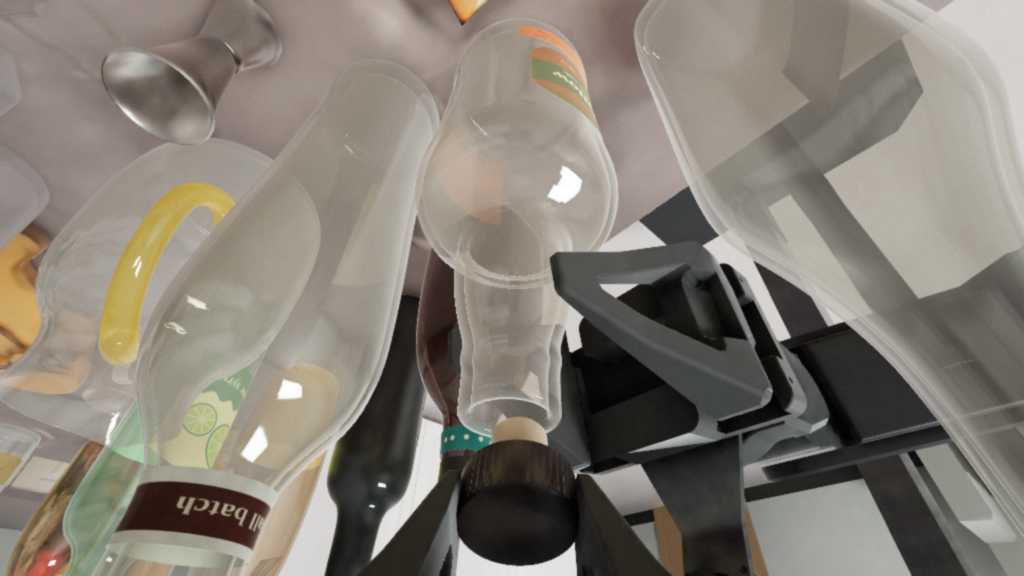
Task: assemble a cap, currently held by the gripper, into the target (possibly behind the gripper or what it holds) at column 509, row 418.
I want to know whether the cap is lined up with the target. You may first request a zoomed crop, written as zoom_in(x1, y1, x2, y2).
zoom_in(400, 366, 610, 576)
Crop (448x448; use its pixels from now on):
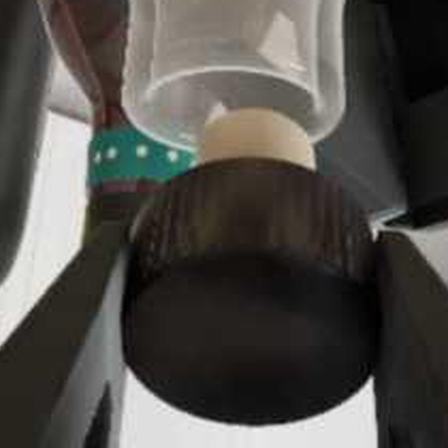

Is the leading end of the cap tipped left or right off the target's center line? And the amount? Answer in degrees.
right, 0.5°

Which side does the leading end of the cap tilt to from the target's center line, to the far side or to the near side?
far side

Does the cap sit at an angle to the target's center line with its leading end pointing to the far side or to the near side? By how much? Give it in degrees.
far side, 23.1°
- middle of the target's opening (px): (232, 111)
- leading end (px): (254, 150)
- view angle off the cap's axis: 44.2°
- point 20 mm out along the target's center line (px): (227, 270)
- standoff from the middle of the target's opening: 5.2 mm
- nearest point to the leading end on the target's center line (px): (231, 149)
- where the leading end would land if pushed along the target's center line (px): (254, 111)
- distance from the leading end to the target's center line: 3.0 mm
